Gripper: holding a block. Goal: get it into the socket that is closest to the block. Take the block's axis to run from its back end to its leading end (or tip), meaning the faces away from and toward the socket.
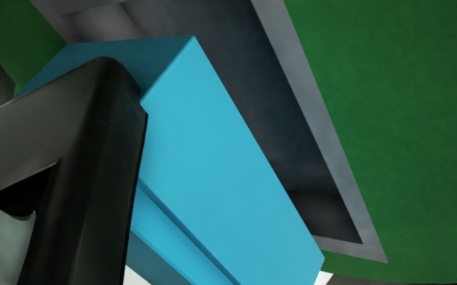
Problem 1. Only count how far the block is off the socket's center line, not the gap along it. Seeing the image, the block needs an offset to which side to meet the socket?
The right
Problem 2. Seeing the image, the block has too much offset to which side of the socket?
The left
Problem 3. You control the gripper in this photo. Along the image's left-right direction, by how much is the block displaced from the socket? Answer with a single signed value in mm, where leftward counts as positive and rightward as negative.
+2.2 mm
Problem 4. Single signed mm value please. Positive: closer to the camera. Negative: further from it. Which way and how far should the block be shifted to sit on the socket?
4.4
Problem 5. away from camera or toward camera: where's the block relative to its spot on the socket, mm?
away from camera, 4.4 mm
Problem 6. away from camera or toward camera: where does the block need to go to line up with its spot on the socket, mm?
toward camera, 4.4 mm
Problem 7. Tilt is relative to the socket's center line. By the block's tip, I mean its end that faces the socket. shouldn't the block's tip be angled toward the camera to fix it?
no
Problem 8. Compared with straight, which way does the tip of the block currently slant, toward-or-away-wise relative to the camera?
Toward the camera
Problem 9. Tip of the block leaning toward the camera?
Yes
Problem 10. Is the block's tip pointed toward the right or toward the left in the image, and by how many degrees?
Toward the right, 4.5°
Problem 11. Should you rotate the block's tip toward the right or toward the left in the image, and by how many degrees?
Toward the left, 4.5°
